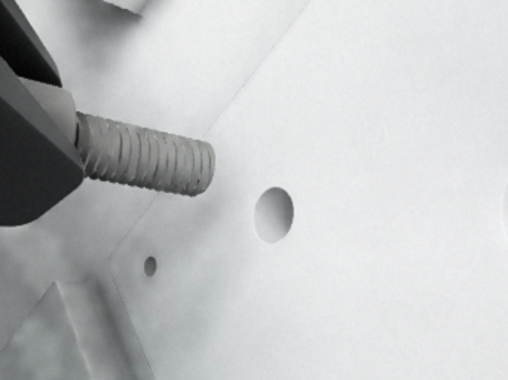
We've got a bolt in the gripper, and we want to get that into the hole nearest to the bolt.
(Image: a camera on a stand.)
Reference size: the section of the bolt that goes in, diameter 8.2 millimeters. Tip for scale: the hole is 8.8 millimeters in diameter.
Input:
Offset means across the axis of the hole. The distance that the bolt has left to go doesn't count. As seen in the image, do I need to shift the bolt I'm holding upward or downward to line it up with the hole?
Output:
downward

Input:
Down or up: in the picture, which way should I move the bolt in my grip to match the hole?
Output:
down
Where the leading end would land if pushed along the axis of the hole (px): [274, 185]
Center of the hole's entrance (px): [272, 215]
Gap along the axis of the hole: 14.9 mm

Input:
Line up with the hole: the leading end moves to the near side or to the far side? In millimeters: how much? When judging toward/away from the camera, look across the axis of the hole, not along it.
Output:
Near side, 0.8 mm

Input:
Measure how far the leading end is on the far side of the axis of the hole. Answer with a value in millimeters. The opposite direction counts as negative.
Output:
+0.8
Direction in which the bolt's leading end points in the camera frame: [0.69, 0.11, 0.72]
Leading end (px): [200, 169]

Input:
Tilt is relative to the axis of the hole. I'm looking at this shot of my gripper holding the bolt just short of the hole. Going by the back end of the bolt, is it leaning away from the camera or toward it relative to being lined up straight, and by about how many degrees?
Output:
Away from the camera, 9°
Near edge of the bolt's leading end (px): [215, 171]
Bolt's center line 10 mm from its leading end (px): [134, 156]
